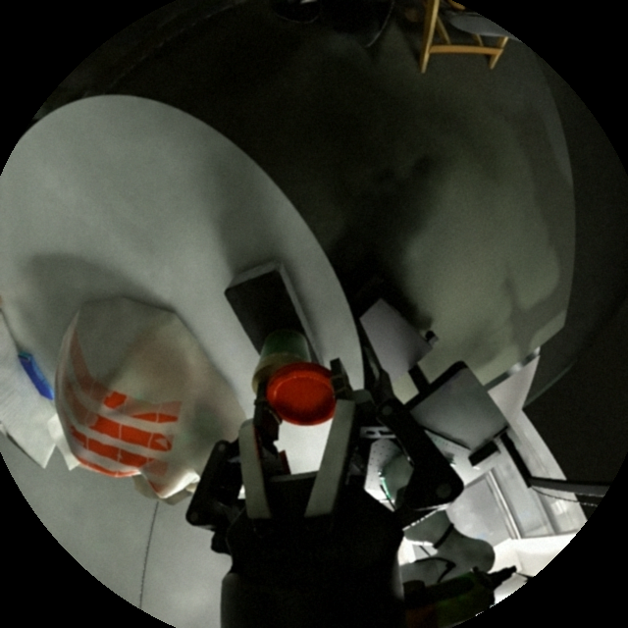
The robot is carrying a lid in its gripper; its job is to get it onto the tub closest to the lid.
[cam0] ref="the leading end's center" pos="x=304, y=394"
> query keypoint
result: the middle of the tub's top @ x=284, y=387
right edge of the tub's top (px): x=317, y=386
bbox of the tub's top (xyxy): [251, 363, 316, 407]
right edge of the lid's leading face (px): x=343, y=395
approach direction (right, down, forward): [-0.08, -0.48, 0.87]
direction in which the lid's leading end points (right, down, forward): [0.03, -0.34, 0.94]
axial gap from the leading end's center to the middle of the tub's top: 9.8 mm
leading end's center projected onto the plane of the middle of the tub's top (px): x=304, y=383
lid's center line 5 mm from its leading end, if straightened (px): x=305, y=399

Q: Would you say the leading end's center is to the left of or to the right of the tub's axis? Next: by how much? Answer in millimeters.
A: 14.1 mm right

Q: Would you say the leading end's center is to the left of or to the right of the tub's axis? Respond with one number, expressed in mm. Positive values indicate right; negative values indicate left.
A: 14.1

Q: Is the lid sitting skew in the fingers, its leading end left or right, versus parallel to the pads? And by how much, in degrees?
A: 1° left

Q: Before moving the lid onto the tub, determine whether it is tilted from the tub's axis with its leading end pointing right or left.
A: right

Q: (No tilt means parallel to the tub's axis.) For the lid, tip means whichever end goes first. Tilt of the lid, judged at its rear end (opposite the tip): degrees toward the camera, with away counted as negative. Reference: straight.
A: 9°

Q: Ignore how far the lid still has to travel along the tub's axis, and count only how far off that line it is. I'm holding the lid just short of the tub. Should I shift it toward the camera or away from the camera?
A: I should shift it away from the camera.

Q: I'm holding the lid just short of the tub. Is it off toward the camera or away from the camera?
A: It's off toward the camera.
